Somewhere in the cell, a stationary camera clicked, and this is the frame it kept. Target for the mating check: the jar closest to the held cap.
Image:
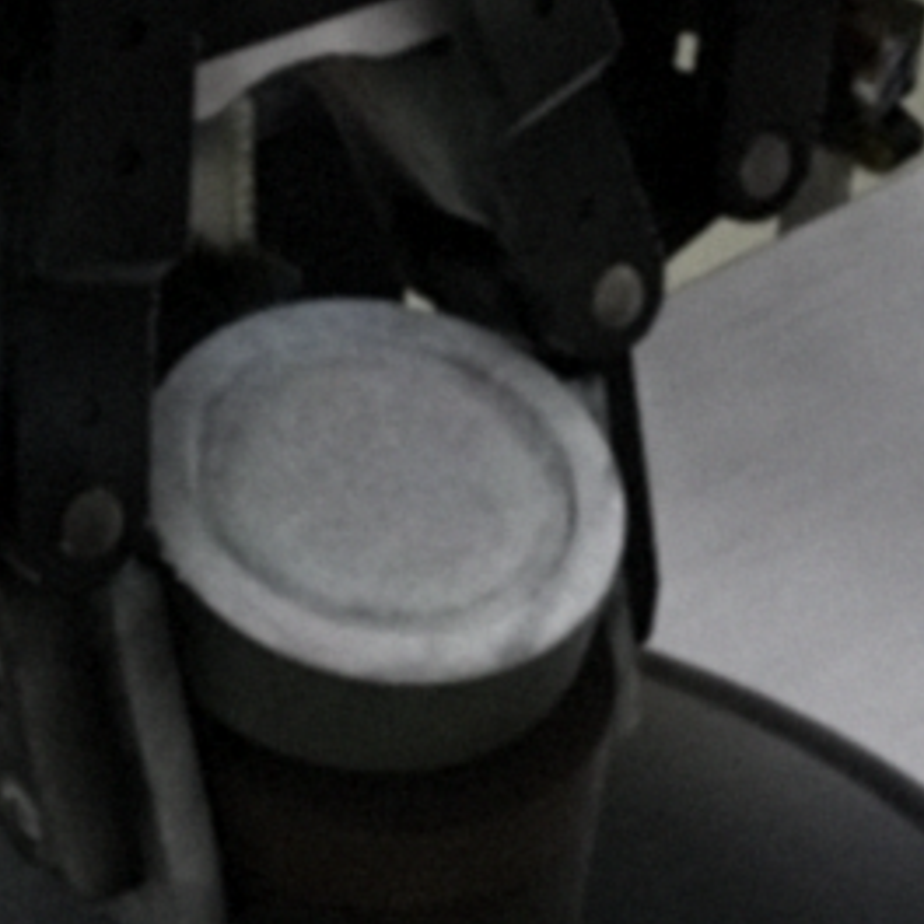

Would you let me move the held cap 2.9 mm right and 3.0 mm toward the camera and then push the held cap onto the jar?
No. Swing the held cap's top 7° left and 9° away from the camera, pivoting on its bottom. Then make that move, and slide it straight on.
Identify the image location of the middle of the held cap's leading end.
(357, 575)
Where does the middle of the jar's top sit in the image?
(383, 657)
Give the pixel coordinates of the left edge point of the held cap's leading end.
(122, 536)
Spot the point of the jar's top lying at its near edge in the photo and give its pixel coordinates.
(369, 829)
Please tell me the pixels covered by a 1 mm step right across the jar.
11.6
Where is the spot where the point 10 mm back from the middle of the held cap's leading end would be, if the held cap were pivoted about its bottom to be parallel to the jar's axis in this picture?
(364, 486)
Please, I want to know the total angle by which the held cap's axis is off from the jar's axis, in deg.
11°
